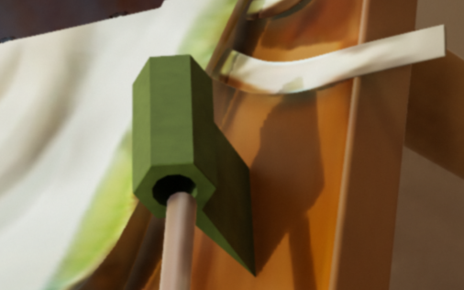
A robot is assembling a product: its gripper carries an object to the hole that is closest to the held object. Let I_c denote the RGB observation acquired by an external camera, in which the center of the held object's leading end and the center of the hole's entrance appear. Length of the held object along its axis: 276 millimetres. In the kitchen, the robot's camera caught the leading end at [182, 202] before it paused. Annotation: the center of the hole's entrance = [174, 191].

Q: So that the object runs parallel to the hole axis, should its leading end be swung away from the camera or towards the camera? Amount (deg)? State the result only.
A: Towards, 4°
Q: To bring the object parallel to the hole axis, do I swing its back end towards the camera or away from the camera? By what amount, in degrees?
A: Away, 4°
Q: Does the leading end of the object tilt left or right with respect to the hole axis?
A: Right
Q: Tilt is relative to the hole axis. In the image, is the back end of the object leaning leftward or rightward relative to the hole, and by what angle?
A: Leftward, 4°
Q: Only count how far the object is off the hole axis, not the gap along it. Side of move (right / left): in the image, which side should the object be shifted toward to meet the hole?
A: Left
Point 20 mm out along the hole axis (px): [175, 236]
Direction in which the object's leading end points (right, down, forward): [0.04, -0.61, 0.79]
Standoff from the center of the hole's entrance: 0.0043 m
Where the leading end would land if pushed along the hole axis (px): [181, 192]
